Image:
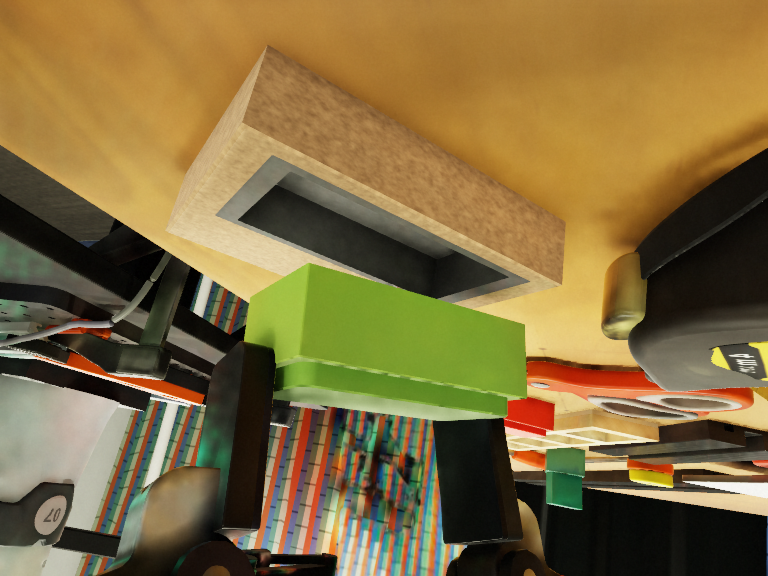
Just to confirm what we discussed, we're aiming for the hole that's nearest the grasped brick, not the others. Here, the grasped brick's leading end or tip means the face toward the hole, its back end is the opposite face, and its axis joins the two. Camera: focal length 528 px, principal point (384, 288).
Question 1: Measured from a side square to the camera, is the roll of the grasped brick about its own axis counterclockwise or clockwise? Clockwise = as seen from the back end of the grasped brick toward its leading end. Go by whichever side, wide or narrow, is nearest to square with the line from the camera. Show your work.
Across its leading end, its midline runs from (275, 280) to (482, 334)
Square to the camera, that would run from (267, 303) to (516, 318)
So it's rolled about 34° clockwise
=> clockwise

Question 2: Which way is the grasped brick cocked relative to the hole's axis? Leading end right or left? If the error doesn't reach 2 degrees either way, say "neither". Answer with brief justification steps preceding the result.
Leading end at (391, 310)
20 mm back along its center line: (387, 389)
If it were straight, that would be at (378, 388)
The difference has a component of 9.2 px right
At about 4.13 px/mm, that's 9.2 / 4.13 = 2.2 mm
Its back end leans asin(2.2 / 20) = 6° that way, so its leading end points left
=> left

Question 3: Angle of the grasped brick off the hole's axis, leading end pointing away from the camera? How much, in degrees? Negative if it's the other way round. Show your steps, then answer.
Leading end at (391, 310)
20 mm back along its center line: (387, 389)
If it were straight, that would be at (378, 388)
The difference has a component of 0.3 px away from the camera
At about 0.75 px/mm, that's 0.3 / 0.75 = 0.4 mm
Its back end leans asin(0.4 / 20) = 1° that way, so its leading end points towards the camera
=> -1

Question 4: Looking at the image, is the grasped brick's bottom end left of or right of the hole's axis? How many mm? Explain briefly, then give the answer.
Leading end at (391, 310), hole at (375, 249)
Gap along the axis ≈ 16.1 mm
Pushed straight in, it lands at (401, 254)
Its miss has a component of 27.0 px right
Scale that way ≈ 3.76 px/mm
Offset = 27.0 / 3.76 = 7.2 mm
=> 7.2 mm right
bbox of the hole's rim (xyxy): [237, 170, 509, 300]
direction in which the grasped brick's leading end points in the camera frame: [0.06, -0.94, 0.33]
